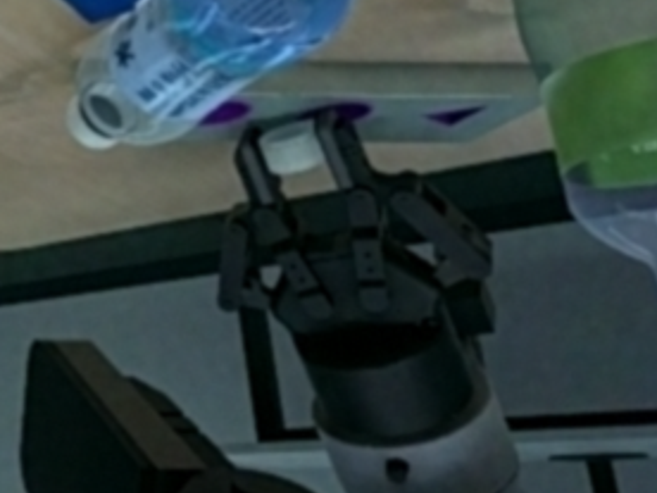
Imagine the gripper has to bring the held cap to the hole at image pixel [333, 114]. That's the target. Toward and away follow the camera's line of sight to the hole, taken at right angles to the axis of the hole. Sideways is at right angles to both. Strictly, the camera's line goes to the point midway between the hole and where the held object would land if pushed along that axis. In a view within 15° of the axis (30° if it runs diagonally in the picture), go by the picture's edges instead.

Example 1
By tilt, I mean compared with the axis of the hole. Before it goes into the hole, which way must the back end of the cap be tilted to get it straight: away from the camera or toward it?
The back end must be tilted 34° toward the camera.
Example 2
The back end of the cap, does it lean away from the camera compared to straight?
Yes
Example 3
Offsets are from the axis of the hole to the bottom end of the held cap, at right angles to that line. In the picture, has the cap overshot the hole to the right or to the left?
It has overshot to the left.
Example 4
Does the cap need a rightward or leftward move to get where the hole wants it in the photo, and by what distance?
Rightward, 21.4 mm
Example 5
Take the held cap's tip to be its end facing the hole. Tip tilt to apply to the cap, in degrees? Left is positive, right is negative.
-8°
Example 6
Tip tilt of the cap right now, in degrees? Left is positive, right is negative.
+8°
